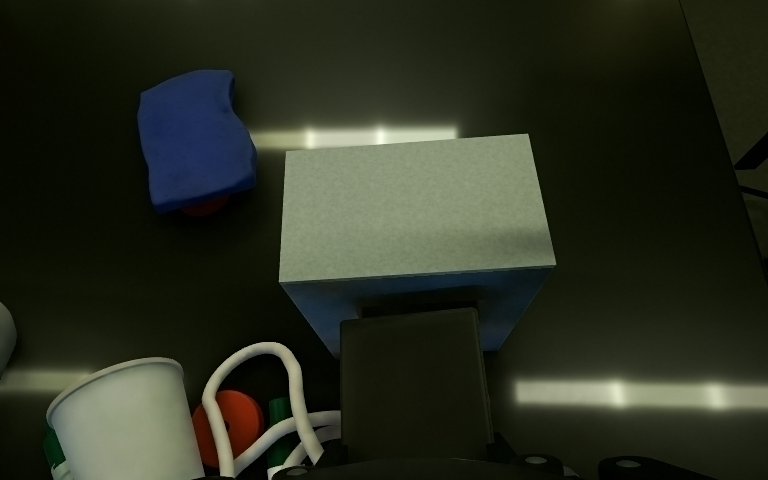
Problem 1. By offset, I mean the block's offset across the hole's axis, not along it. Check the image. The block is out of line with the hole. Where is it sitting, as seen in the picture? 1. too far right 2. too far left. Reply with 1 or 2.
2
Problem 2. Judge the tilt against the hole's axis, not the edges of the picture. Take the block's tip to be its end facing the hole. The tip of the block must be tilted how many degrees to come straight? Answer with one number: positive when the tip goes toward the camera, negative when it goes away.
-1.9°
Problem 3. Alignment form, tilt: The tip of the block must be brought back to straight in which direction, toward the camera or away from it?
The tip must be brought back 1.9° away from the camera.
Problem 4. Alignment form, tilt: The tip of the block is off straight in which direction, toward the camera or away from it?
The tip is off straight by 1.9° toward the camera.
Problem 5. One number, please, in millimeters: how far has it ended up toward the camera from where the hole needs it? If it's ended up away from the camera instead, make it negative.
+19 mm
